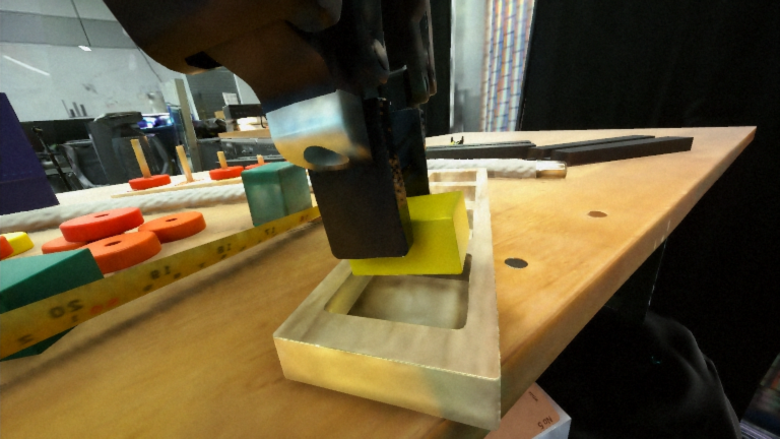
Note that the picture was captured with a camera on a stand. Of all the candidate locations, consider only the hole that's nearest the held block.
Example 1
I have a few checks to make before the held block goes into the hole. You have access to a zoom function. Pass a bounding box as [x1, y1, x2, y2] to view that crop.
[310, 149, 600, 439]
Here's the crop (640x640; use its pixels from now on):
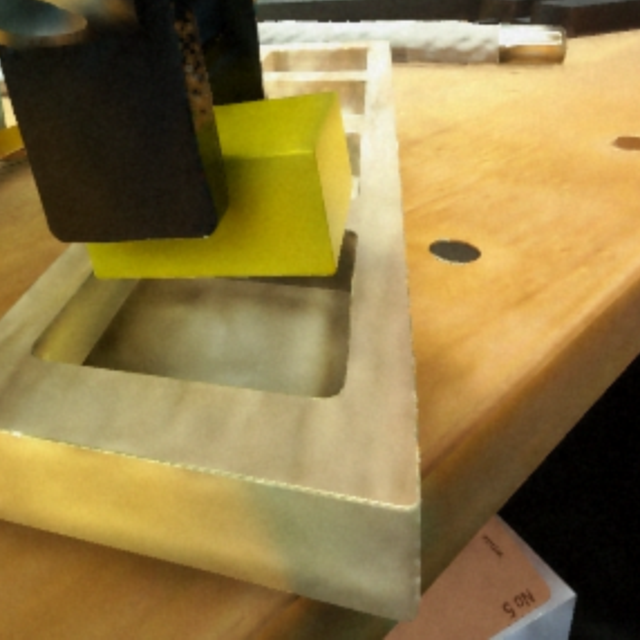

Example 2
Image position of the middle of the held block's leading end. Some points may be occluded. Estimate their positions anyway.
[233, 230]

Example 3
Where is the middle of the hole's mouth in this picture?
[212, 285]

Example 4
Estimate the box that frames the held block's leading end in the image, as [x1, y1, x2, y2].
[94, 187, 353, 281]

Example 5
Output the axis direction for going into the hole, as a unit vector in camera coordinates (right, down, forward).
[0.09, 0.94, 0.34]

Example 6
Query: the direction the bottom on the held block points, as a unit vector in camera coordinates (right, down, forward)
[0.20, 0.94, 0.27]

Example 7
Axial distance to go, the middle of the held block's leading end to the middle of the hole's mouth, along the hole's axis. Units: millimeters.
6.1 mm

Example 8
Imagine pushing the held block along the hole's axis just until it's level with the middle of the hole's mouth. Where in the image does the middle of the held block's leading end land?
[235, 267]

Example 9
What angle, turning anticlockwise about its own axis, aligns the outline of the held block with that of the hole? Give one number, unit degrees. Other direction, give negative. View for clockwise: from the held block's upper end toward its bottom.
1

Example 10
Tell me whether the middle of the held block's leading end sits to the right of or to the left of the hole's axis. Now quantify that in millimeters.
Right, 3.6 mm

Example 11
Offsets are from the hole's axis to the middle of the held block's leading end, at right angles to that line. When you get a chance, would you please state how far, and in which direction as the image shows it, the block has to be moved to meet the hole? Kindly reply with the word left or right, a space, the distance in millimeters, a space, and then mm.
left 3.6 mm

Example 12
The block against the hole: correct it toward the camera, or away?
toward the camera

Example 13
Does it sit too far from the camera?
Yes.

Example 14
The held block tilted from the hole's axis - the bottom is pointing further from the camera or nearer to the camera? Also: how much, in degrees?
Nearer, 4°

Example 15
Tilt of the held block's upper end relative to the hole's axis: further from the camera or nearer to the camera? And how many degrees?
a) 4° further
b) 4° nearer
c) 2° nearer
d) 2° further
a

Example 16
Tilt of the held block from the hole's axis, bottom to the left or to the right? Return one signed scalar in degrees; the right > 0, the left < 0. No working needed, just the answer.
7

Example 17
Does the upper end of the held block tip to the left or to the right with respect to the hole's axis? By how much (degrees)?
Left, 7°
